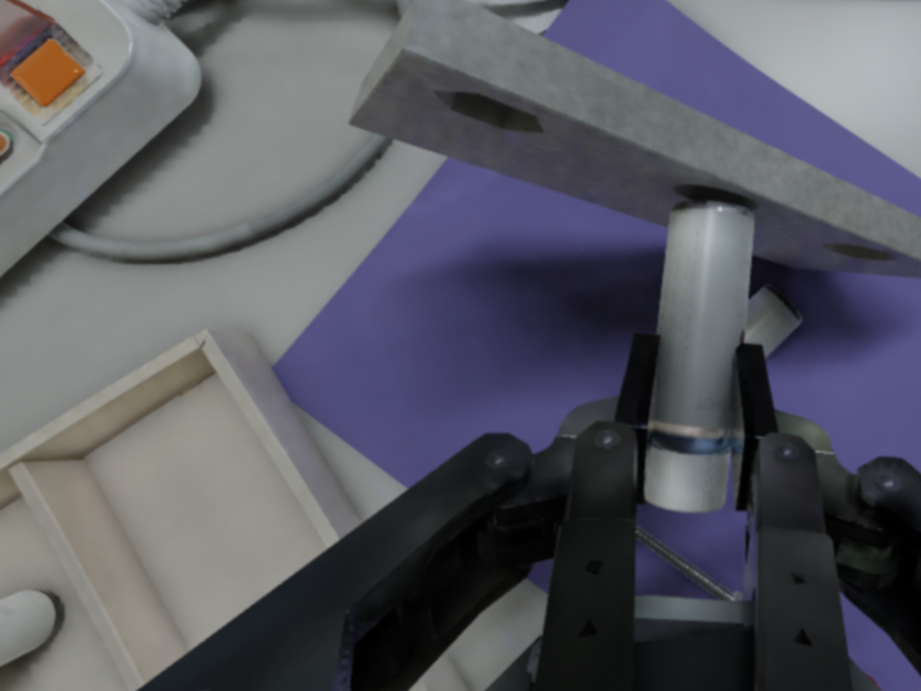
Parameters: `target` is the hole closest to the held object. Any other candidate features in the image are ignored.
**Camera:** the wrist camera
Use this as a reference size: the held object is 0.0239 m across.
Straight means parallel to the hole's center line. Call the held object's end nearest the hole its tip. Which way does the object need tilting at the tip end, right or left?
Right
